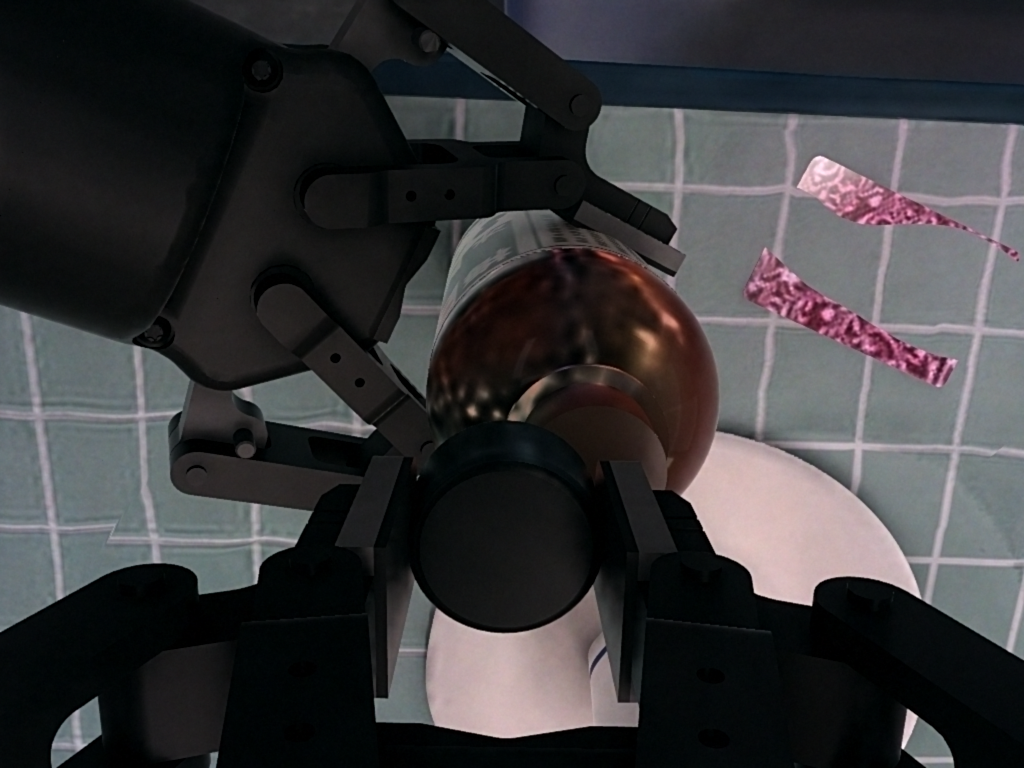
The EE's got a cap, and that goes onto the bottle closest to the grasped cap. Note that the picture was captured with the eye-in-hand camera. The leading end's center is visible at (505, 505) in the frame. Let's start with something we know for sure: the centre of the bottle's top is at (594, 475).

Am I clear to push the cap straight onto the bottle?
No. Move the cap 15.8 mm to the right and 1.0 mm nearer to the camera. Then push it straight on.
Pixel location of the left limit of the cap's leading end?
(415, 520)
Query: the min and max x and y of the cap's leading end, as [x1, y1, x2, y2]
[414, 419, 596, 586]
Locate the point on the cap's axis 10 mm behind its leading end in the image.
(505, 532)
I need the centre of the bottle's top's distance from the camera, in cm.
16.4 cm
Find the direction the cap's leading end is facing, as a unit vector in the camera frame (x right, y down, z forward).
[-0.01, -0.30, 0.96]
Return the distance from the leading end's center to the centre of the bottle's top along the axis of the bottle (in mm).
4.0
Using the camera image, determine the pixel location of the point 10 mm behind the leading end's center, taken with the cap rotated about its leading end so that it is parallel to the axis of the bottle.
(506, 531)
